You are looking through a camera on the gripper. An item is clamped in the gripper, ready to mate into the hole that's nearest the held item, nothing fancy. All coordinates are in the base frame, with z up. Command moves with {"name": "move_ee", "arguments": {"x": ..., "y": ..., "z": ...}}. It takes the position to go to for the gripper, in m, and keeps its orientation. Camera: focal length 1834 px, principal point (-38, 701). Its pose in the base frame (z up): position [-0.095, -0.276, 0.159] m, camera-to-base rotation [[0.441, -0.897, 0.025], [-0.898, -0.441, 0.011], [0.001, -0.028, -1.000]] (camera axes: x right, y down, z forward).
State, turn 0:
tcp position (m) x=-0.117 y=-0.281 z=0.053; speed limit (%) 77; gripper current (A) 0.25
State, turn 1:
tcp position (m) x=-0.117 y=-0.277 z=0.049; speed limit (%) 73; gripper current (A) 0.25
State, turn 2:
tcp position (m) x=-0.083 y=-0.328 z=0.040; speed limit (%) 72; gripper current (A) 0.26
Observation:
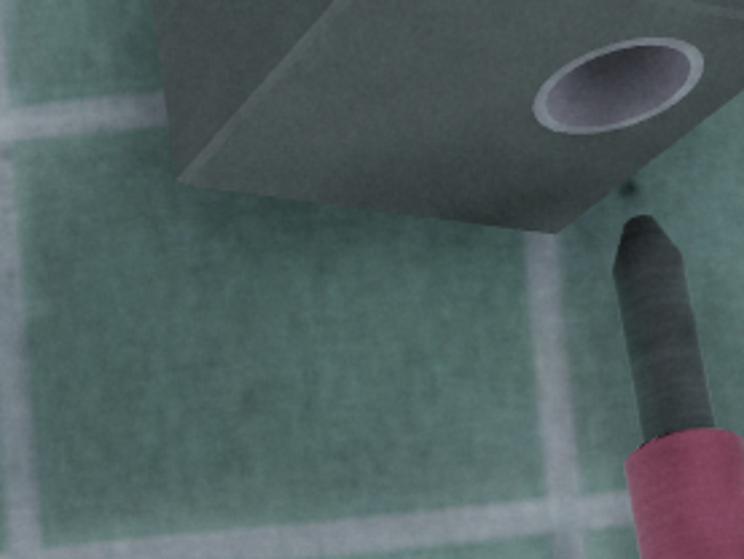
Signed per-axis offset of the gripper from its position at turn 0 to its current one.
x=0.034 y=-0.047 z=-0.013
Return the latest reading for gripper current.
0.26 A
